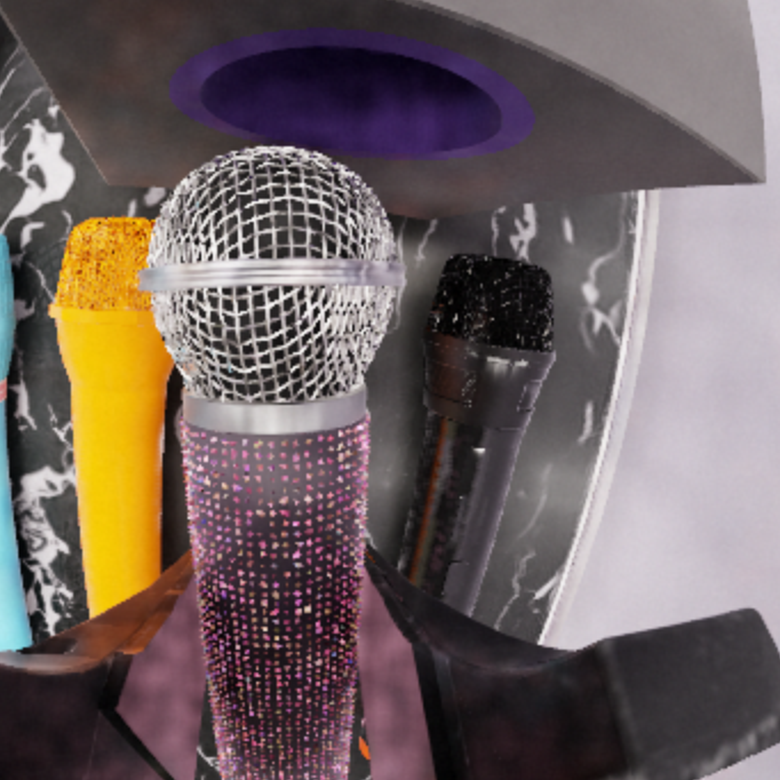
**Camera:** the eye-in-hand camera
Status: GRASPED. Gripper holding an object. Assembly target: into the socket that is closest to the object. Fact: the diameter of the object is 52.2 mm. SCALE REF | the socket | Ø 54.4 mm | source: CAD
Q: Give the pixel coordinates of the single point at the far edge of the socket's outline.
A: x=338, y=149
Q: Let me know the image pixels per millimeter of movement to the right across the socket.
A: 5.5
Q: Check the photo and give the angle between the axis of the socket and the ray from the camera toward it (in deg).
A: 70
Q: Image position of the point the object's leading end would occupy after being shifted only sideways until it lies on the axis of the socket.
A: x=348, y=143
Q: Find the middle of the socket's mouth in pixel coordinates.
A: x=351, y=111
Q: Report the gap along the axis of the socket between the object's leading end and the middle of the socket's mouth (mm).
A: 6
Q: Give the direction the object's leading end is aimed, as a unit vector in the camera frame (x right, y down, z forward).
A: [-0.01, -0.96, -0.29]
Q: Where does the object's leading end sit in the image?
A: x=270, y=150
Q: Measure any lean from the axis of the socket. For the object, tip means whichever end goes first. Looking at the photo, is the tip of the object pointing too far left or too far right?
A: It's pointing too far left.
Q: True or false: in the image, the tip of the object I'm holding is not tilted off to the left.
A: False
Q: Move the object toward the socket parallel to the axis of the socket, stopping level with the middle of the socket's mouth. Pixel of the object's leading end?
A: x=273, y=120
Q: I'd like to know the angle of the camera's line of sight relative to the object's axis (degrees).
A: 75
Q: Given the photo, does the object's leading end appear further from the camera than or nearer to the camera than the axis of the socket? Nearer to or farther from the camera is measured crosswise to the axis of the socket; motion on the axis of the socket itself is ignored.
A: further
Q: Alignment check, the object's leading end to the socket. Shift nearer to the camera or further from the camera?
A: nearer
